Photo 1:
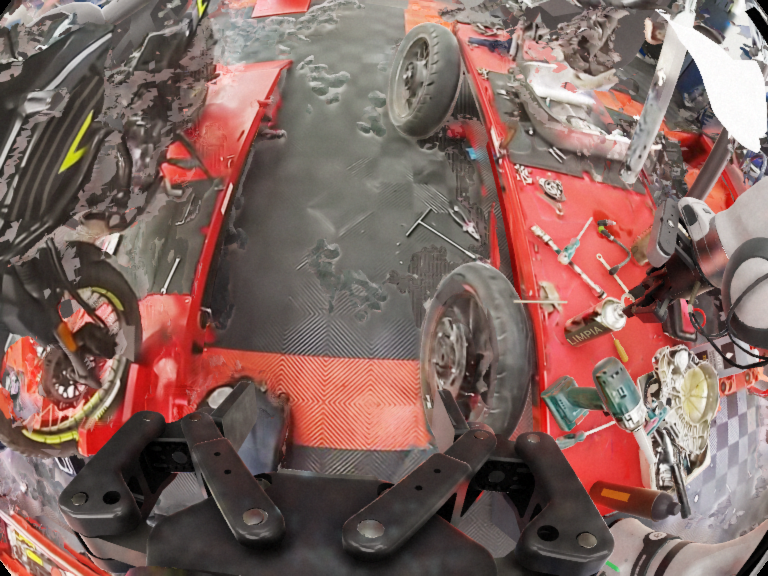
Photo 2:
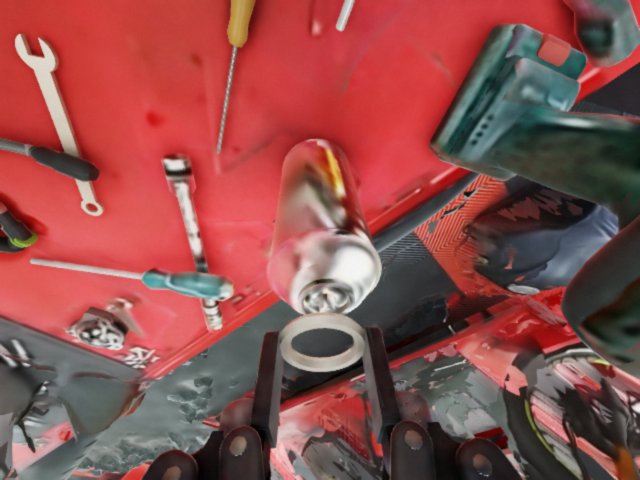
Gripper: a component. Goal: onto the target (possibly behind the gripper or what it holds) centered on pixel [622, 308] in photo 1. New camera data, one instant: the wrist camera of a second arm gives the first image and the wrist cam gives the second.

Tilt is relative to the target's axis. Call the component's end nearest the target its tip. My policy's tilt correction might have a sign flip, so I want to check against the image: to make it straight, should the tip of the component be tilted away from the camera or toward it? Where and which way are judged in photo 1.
The tip should be tilted away from the camera.
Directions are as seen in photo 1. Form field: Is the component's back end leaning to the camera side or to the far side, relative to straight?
The back end leans 1.7° to the far side.
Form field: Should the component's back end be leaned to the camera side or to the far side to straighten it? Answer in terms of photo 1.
The back end should be leaned 1.7° to the camera side.
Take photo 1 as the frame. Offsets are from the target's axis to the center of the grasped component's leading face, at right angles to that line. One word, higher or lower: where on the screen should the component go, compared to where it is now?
lower
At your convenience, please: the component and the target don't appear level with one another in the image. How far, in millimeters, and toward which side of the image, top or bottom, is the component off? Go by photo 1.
Toward the top, 2.5 mm
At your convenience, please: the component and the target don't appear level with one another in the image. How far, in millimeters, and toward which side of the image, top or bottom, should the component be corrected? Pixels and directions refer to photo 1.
Toward the bottom, 2.5 mm
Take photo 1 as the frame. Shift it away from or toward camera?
Toward
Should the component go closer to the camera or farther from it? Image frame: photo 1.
Closer
